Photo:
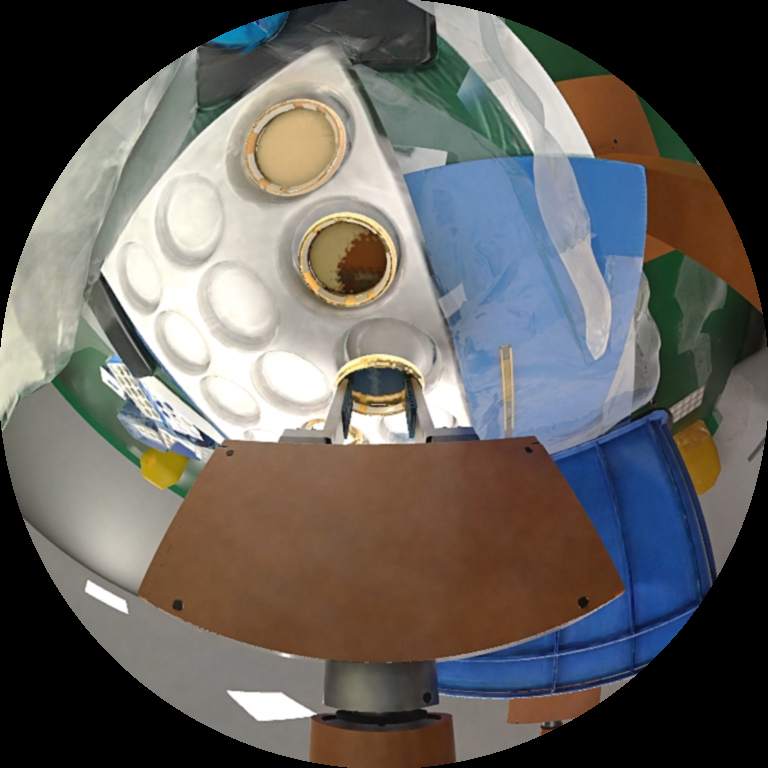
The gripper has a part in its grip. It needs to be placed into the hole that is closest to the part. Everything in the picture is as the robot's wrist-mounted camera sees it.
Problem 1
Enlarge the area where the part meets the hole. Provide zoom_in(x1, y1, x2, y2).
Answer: zoom_in(250, 230, 490, 470)
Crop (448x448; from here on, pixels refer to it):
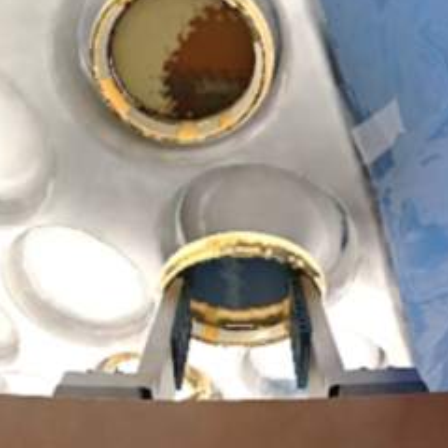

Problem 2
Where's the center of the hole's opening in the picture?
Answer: (257, 254)

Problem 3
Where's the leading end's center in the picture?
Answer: (241, 285)

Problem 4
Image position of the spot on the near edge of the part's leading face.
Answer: (251, 229)

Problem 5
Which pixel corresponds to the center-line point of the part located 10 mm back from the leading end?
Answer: (241, 305)

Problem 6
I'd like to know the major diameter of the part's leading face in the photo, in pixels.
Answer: 161 px

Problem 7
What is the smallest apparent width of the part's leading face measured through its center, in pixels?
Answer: 99 px

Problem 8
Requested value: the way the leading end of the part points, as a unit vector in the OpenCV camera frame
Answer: [-0.02, -0.80, 0.60]

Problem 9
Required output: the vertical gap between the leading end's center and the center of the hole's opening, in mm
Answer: 13 mm

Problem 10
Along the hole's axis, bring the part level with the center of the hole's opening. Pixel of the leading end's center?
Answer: (245, 263)

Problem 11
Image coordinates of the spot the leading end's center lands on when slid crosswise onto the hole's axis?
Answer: (254, 276)

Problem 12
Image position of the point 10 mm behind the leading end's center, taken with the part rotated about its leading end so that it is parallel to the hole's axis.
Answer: (238, 302)

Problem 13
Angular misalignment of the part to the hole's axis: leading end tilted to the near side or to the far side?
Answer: Near side

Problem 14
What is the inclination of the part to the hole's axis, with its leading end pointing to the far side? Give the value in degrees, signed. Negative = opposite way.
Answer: -9

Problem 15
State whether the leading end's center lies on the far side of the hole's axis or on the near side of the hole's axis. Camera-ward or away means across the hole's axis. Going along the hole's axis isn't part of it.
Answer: Far side

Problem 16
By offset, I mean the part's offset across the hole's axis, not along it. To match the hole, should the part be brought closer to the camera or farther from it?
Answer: Closer
